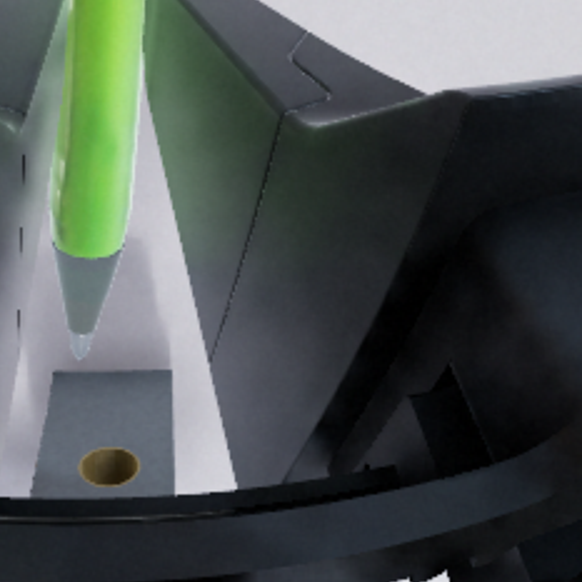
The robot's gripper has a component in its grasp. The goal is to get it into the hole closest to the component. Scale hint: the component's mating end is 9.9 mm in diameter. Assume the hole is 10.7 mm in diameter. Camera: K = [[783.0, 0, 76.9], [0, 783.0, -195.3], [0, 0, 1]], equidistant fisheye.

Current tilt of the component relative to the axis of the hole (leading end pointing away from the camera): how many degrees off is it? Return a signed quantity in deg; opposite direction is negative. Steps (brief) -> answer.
Leading end at [79, 360]
50 mm back along its center line: [97, 103]
If it were straight, that would be at [58, 99]
The difference has a component of 4.1 px toward the camera
At about 2.3 px/mm, that's 4.1 / 2.3 = 1.8 mm
Its back end leans asin(1.8 / 50) = 2° that way, so its leading end points away from the camera
Final answer: 2
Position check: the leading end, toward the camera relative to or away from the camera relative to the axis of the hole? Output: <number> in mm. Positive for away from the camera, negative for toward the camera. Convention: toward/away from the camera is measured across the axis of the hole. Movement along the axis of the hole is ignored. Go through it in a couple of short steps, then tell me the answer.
Leading end at [79, 360], hole at [109, 466]
Gap along the axis ≈ 31.9 mm
Pushed straight in, it lands at [89, 478]
Its miss has a component of 10.5 px toward the camera
Scale that way ≈ 3.47 px/mm
Offset = 10.5 / 3.47 = 3.0 mm
Final answer: -3.0
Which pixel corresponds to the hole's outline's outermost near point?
[111, 485]
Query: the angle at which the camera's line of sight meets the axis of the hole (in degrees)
43
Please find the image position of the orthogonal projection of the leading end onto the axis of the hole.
[101, 349]
